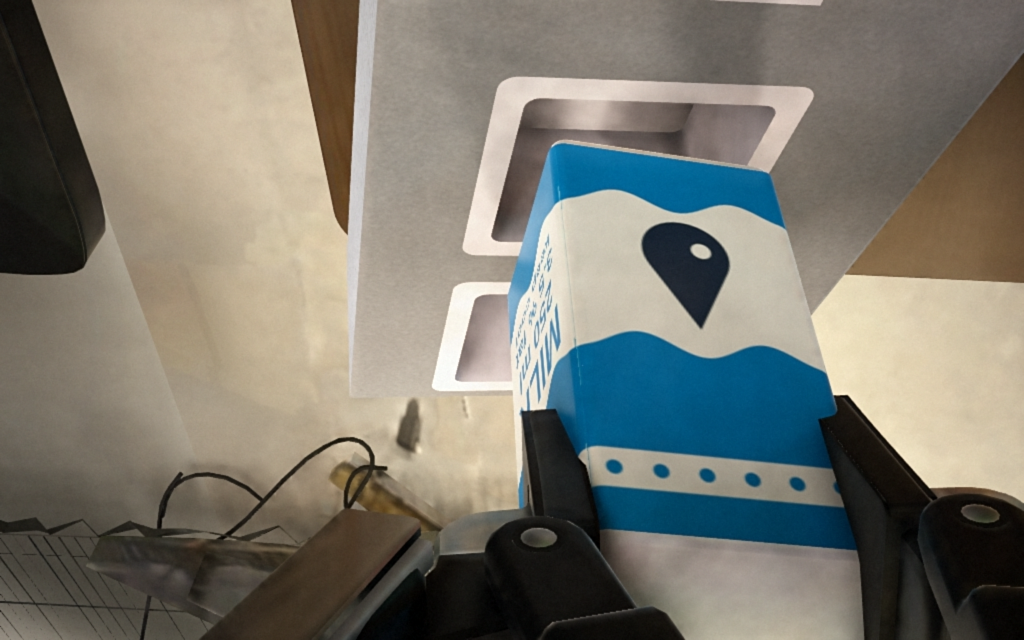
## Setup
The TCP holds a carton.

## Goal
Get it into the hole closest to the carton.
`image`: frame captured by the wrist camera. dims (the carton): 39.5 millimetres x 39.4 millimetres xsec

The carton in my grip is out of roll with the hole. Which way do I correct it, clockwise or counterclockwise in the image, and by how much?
Counterclockwise, by 3°.
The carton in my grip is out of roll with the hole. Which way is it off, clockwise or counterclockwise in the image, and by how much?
Clockwise, by 3°.
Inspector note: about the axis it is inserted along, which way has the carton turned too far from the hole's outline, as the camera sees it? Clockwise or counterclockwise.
clockwise
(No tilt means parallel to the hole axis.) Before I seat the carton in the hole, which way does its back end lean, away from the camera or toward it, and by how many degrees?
Toward the camera, by 14 degrees.
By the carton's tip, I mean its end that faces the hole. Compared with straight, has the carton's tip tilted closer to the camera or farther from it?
Farther from the camera.
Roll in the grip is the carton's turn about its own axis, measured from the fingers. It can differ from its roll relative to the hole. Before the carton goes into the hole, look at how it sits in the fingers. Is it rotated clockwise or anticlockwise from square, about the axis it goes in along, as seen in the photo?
It's rotated clockwise from square.
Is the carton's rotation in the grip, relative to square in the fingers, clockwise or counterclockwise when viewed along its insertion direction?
Clockwise
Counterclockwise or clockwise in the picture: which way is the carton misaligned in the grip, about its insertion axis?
clockwise
